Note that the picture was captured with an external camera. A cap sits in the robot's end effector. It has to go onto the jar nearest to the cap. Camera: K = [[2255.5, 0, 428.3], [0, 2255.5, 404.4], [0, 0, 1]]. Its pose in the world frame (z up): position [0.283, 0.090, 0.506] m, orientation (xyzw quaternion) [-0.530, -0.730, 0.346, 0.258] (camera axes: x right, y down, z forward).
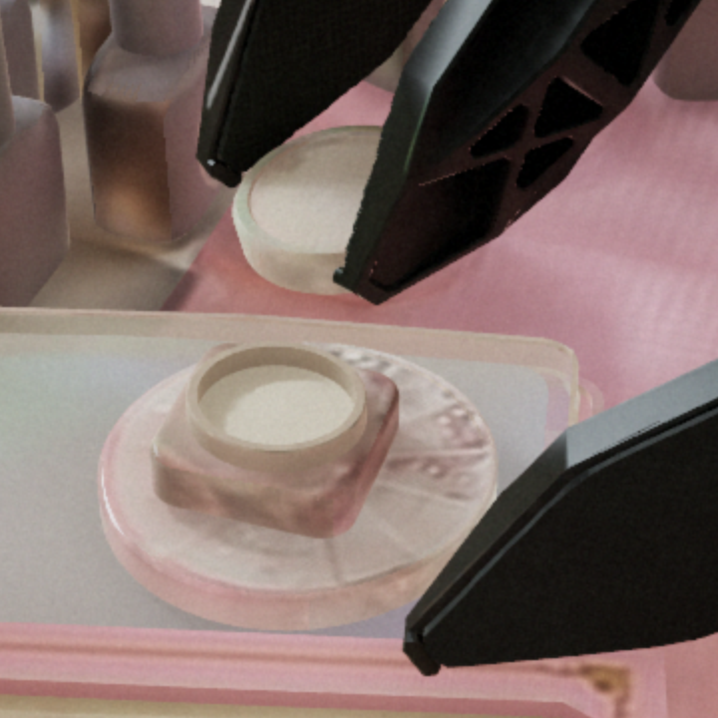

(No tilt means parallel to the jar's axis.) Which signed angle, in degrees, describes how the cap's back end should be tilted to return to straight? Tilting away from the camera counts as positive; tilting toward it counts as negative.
+3°
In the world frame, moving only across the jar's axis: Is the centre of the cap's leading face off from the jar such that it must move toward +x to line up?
Yes
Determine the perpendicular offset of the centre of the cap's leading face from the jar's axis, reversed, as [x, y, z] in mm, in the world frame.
[11.3, -7.6, 0.0]
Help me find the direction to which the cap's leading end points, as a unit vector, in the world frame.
[-0.11, 0.15, -0.98]
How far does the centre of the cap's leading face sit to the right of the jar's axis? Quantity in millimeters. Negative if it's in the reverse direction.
11.1
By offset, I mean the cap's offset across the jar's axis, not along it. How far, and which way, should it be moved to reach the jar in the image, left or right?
11.1 mm left
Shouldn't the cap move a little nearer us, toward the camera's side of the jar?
Yes
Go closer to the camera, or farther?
Closer.
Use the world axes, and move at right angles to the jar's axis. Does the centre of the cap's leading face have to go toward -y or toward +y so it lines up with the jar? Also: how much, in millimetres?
-y, 7.6 mm
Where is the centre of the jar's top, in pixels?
(275, 394)
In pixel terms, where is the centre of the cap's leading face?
(349, 224)
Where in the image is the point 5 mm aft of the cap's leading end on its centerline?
(342, 196)
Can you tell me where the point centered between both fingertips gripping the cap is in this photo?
(282, 238)
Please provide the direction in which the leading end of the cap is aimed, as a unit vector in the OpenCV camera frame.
[0.17, 0.73, 0.66]
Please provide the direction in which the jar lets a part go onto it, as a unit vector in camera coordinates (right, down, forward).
[-0.01, 0.78, 0.63]
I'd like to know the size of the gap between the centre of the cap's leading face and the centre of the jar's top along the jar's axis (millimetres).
23.4 mm
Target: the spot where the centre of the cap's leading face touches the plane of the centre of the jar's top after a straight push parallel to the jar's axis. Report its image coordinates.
(351, 358)
